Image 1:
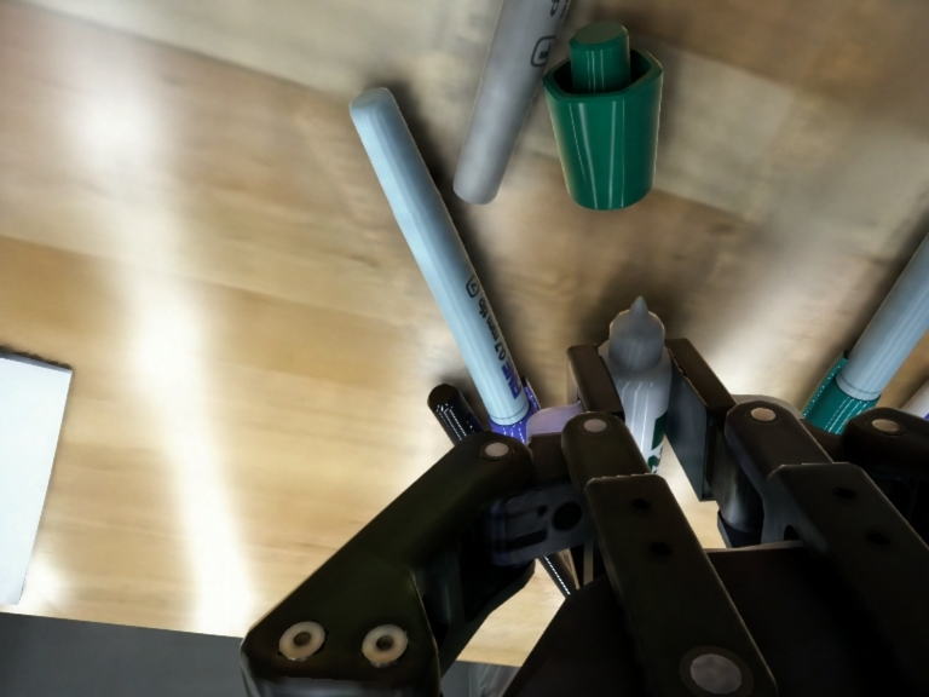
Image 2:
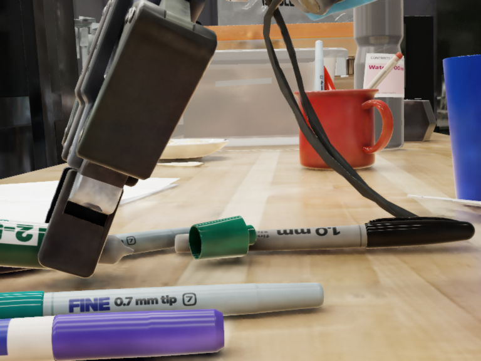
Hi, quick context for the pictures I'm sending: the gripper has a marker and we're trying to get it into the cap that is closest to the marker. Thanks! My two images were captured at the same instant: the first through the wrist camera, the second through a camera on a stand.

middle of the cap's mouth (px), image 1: (610, 185)
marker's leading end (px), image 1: (640, 297)
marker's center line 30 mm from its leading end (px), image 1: (628, 404)
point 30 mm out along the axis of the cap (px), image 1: (617, 304)
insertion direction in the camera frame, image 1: [-0.20, -0.68, -0.70]
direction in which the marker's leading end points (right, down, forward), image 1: [-0.06, -0.81, -0.59]
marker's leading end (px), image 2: (133, 251)
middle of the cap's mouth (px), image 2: (195, 242)
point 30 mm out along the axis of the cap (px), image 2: (128, 249)
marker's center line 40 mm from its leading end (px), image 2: (32, 242)
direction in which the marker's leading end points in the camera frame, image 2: [0.94, 0.12, 0.31]
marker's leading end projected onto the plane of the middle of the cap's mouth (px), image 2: (199, 243)
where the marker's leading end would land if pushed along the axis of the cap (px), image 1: (636, 180)

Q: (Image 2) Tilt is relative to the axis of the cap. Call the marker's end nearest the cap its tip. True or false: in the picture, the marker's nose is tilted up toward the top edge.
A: False

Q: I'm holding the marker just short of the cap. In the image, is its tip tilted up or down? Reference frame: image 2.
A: Down

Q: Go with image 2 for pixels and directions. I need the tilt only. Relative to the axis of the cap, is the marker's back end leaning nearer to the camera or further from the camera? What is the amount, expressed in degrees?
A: further, 6 degrees

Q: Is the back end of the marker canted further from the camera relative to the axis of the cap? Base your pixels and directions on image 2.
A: yes

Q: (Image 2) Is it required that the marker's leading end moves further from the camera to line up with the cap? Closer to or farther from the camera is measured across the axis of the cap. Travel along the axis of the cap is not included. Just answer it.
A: yes

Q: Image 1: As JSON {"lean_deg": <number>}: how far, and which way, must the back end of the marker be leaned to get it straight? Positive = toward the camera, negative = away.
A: {"lean_deg": -11}

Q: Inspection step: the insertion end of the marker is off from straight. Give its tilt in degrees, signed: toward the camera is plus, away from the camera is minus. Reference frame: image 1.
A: -11°
